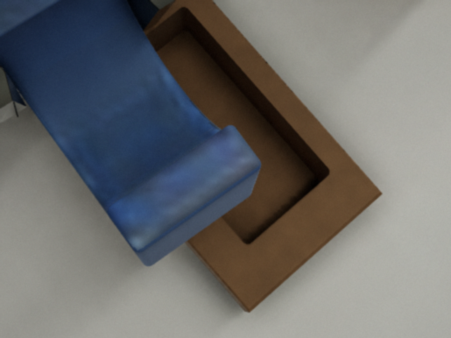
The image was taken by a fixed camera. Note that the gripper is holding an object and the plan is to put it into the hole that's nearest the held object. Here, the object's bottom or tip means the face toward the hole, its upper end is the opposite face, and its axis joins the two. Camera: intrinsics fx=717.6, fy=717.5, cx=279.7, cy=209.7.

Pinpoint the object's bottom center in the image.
[125, 127]
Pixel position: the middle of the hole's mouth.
[215, 123]
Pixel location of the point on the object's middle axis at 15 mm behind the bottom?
[118, 107]
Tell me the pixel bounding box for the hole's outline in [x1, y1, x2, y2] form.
[96, 4, 332, 246]
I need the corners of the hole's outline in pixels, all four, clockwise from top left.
[96, 74], [184, 4], [332, 172], [247, 246]
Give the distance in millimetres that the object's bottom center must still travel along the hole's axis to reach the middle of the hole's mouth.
Can't tell exactly when looking along the axis: probably 21 to 42 mm. A side view would help.
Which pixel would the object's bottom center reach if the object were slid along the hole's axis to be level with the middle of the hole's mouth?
[135, 150]
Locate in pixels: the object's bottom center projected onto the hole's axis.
[217, 98]
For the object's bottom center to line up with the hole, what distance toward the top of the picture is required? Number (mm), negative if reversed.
8
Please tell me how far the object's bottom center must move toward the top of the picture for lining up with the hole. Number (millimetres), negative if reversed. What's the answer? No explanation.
8
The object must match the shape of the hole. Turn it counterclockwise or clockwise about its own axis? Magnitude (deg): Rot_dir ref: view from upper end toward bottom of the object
5 deg counterclockwise
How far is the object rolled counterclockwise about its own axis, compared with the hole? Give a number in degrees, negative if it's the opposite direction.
-5
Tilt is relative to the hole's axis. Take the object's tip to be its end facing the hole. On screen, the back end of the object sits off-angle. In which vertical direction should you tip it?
Down
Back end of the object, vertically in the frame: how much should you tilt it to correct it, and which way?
3°, down
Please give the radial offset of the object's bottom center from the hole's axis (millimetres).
23
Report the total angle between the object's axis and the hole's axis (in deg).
3
